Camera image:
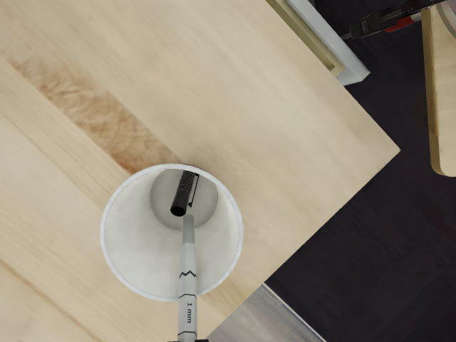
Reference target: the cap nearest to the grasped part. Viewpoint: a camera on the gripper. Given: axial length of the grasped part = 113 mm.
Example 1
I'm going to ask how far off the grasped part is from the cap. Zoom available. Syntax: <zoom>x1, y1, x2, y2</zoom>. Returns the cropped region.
<zoom>150, 160, 250, 260</zoom>
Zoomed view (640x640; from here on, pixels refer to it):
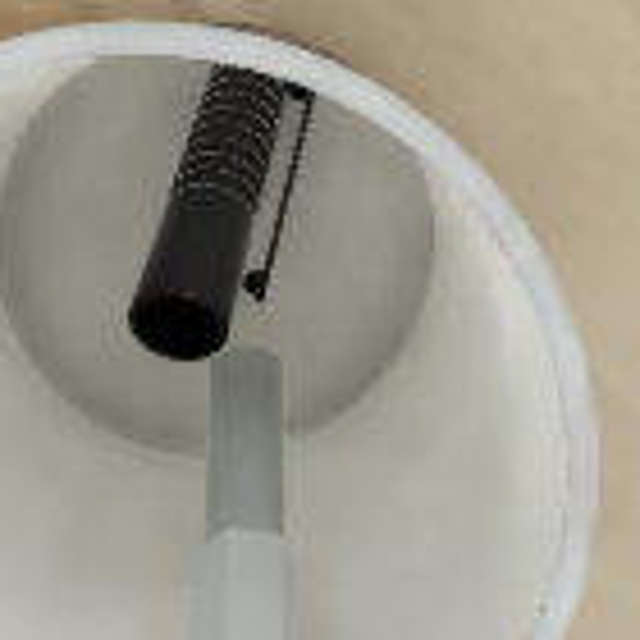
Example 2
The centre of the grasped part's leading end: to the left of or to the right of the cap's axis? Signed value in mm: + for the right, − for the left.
9
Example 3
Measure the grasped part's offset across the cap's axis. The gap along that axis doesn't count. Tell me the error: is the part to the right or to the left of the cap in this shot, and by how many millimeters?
To the right, 9 millimeters
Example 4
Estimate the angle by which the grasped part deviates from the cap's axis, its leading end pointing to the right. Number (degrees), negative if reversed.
-10
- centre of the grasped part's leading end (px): (246,372)
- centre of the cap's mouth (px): (177,327)
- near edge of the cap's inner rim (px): (185,298)
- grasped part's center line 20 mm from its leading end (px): (244,509)
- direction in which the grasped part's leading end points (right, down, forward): [-0.08, -0.65, 0.76]
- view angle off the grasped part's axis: 48°
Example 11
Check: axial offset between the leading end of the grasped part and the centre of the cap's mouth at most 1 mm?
no
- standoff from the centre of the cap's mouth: 6 mm
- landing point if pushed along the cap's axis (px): (256,333)
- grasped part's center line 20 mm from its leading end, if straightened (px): (212,507)
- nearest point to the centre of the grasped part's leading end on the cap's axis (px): (166,365)
